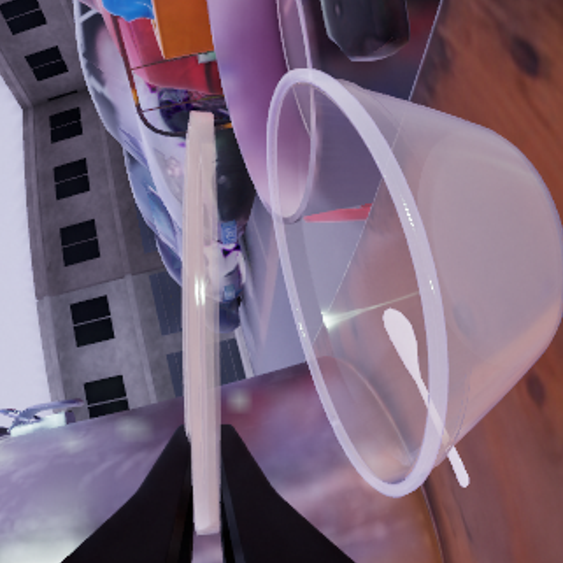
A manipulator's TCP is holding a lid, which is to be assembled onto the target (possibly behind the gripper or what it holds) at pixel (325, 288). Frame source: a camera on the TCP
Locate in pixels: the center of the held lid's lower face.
(215,322)
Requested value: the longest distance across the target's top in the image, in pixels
439
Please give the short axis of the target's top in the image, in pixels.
134
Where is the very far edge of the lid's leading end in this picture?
(213,322)
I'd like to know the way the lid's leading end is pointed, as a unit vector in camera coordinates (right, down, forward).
[1.00, -0.01, 0.01]
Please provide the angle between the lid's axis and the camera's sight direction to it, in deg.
89
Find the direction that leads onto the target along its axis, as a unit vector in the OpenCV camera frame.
[0.97, -0.24, 0.01]
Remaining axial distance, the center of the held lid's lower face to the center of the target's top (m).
0.038 m
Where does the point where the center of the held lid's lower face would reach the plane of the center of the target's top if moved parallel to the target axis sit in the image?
(317,297)
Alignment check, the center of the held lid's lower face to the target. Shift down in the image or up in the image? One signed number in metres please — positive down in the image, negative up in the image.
-0.002
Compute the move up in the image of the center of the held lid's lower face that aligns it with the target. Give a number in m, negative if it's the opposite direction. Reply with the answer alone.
0.002
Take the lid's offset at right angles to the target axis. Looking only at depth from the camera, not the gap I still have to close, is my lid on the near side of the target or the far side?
It's on the far side.
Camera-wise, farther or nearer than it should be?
Farther
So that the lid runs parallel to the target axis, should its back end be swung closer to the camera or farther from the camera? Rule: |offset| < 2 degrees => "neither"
neither
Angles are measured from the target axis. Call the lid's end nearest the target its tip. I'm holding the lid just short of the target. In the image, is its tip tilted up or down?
Down
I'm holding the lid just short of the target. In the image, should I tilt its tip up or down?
Up
